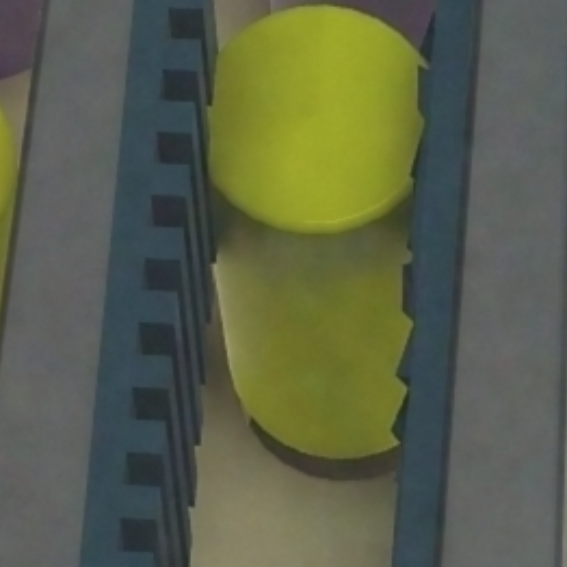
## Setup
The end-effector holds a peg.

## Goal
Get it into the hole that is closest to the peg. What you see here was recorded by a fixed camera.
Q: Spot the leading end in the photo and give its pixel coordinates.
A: (343, 353)
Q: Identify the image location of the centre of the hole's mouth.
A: (347, 376)
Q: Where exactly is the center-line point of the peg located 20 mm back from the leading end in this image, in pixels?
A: (330, 240)
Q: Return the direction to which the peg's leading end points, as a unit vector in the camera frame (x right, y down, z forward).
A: [0.09, 0.37, 0.93]
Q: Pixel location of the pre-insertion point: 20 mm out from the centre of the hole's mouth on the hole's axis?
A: (341, 248)
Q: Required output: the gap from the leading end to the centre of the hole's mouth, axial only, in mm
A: 2.7 mm
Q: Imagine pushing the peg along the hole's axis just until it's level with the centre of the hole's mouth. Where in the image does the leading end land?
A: (344, 370)
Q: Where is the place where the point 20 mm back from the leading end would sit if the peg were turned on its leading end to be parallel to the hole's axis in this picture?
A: (336, 223)
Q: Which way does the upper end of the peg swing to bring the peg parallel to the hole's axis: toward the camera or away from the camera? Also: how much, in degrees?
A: away, 3°
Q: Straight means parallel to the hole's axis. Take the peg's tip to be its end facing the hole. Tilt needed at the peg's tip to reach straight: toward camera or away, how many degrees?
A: Toward, 3°
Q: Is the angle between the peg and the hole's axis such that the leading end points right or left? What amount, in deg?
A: right, 1°
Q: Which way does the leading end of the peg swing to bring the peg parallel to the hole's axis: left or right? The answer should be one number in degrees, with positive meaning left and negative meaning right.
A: 1
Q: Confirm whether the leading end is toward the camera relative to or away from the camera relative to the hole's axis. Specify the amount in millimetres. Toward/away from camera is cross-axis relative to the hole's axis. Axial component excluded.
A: away, 0.4 mm
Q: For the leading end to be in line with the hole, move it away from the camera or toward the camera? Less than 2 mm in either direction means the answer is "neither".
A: neither
